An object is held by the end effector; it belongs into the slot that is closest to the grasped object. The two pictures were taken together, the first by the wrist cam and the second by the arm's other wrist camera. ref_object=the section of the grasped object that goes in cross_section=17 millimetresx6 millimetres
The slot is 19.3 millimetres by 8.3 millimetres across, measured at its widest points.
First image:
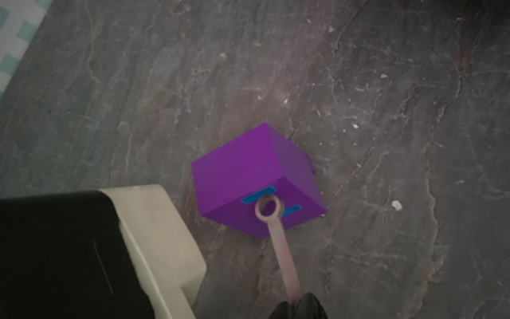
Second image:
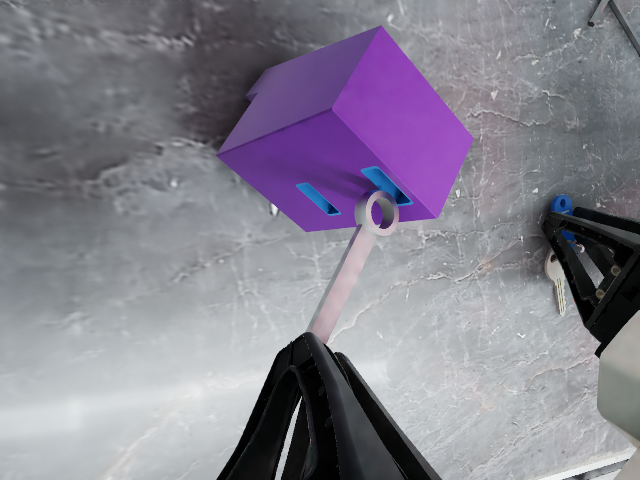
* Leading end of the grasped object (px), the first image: [265, 195]
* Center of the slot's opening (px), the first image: [258, 195]
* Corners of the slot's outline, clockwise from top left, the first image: [241, 199], [269, 186], [275, 190], [248, 203]
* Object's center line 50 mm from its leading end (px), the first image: [291, 280]
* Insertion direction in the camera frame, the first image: [-0.24, -0.82, 0.52]
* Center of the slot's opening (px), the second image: [387, 187]
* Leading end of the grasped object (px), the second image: [386, 195]
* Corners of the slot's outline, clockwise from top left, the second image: [362, 171], [378, 167], [411, 202], [395, 204]
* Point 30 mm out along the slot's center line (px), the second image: [351, 257]
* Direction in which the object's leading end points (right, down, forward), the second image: [0.43, -0.83, 0.37]
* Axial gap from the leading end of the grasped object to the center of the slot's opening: 0.7 mm
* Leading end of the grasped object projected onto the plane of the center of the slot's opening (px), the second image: [386, 193]
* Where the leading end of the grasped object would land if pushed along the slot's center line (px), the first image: [265, 194]
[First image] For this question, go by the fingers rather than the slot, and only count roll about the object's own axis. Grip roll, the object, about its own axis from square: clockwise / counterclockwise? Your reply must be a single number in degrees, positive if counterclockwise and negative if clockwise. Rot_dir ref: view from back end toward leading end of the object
-0.7
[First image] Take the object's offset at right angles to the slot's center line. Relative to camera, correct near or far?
Near
